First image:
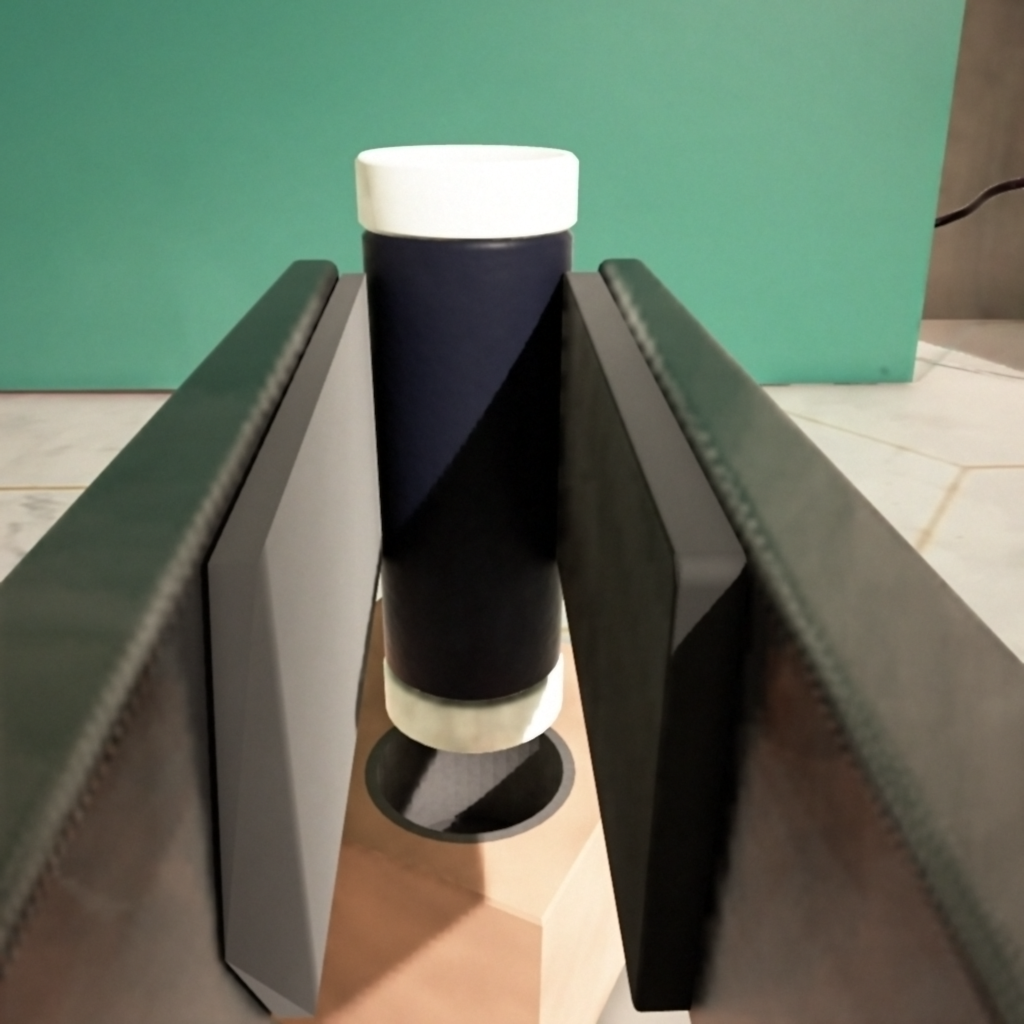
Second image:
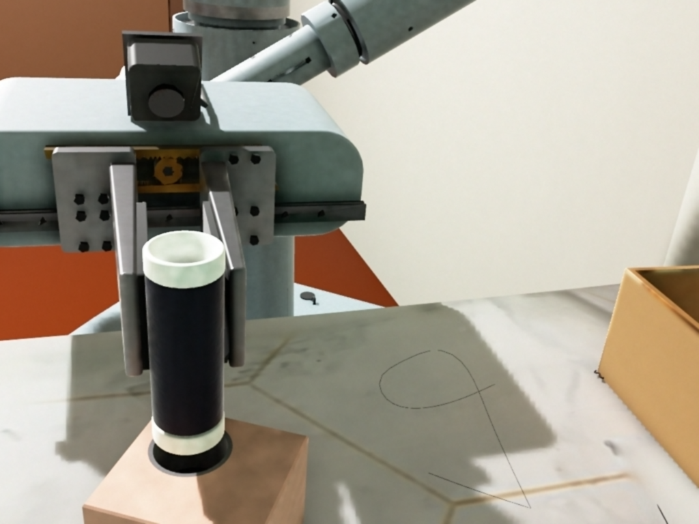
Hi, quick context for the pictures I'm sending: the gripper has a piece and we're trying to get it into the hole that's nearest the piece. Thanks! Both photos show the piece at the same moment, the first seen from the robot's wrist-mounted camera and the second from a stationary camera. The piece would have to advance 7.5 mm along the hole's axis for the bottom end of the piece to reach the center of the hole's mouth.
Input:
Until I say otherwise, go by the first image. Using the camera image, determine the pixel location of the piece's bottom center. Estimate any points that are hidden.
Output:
(474, 700)
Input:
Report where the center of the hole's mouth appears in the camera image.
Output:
(470, 766)
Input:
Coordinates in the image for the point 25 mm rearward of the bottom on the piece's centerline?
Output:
(471, 492)
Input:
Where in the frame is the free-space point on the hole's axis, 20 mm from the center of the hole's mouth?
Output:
(469, 612)
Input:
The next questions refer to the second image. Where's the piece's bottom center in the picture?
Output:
(188, 431)
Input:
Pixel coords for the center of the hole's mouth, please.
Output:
(190, 447)
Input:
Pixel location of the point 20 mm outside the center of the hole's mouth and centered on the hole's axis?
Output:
(188, 390)
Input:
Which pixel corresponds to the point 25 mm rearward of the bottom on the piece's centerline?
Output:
(187, 357)
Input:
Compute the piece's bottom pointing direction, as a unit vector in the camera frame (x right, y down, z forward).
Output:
[-0.08, 0.88, 0.46]
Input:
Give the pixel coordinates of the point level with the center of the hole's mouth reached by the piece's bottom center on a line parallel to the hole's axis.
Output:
(189, 452)
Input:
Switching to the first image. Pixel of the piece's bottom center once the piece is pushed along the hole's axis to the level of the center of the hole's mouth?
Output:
(474, 754)
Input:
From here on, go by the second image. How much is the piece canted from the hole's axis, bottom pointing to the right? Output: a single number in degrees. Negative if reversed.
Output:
0
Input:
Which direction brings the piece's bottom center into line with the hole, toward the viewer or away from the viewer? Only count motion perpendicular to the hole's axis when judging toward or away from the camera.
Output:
away
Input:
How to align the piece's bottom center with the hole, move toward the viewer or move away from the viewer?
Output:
away
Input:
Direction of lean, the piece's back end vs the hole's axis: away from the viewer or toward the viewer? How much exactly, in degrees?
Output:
1° toward
